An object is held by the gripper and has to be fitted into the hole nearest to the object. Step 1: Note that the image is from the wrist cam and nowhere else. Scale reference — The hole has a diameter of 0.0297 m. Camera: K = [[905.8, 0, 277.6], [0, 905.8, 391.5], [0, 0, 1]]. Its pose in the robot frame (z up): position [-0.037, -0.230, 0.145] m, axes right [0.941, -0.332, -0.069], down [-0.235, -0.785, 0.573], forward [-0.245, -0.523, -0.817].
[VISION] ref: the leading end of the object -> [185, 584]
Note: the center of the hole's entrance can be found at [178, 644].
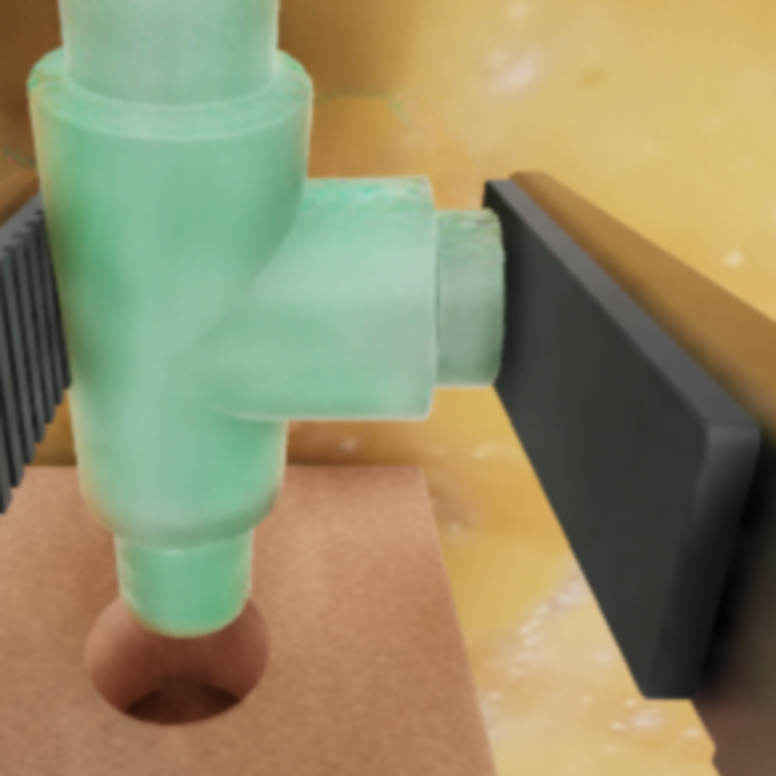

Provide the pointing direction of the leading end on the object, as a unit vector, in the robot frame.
[-0.38, -0.92, -0.09]

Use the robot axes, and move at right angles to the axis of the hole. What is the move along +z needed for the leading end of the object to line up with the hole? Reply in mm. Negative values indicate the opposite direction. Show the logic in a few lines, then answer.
Move right ≈ -1.6 mm, along [0.92, -0.35, -0.20]
Move to the far side ≈ 0.3 mm, along [-0.19, 0.07, -0.98]
z: -1.6 × -0.2 + 0.3 × -0.98 = 0.0 mm
Answer: 0.0

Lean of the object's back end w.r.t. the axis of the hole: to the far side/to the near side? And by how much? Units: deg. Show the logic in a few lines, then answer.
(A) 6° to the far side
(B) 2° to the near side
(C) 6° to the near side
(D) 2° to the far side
Leading end at [185, 584]
50 mm back along its center line: [174, 320]
If it were straight, that would be at [170, 298]
The difference has a component of 20.2 px to the near side
At about 4.19 px/mm, that's 20.2 / 4.19 = 4.8 mm
Its back end leans asin(4.8 / 50) = 6° that way, so its leading end points to the far side
Answer: C

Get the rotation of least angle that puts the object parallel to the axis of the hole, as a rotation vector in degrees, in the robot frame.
[-5, 2, 1]

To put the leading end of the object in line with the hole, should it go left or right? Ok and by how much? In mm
left, 1.6 mm

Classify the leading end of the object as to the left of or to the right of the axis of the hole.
right

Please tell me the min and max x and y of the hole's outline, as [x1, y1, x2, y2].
[85, 576, 270, 724]

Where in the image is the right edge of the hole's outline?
[270, 636]

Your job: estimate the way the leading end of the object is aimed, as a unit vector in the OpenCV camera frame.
[-0.04, 0.76, 0.65]

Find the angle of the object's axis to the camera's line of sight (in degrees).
37°

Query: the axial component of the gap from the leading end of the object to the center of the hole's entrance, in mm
14.1 mm

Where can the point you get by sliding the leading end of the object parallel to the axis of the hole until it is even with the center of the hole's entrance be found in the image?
[188, 645]

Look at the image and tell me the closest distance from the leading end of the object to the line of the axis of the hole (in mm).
1.7 mm
